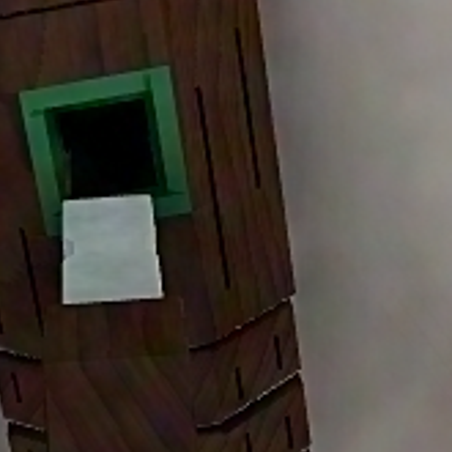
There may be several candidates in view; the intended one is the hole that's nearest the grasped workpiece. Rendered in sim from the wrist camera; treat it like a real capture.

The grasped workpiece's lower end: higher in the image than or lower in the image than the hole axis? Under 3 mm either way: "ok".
Lower
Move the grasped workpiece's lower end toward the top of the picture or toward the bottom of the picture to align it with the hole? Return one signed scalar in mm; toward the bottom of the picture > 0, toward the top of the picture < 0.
-9
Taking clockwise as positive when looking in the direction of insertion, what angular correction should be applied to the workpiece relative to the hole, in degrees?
-6°
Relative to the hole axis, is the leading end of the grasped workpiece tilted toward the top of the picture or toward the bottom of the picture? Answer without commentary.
Up
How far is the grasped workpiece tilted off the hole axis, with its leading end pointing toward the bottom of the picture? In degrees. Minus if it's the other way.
-13
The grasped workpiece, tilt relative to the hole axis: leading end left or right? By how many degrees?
0°
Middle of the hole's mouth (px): [106, 153]
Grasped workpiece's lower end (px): [108, 224]
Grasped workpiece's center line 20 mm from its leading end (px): [113, 300]
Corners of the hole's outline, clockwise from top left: [47, 112], [148, 94], [164, 192], [65, 210]
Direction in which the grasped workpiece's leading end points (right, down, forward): [-0.02, -0.55, 0.83]
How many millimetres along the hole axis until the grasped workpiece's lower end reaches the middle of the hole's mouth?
Unclear from nearly end-on: roughly 0 to 16 mm. A side view would help.
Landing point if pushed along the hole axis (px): [108, 216]
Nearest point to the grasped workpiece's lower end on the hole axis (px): [107, 159]
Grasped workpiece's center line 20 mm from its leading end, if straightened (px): [112, 268]
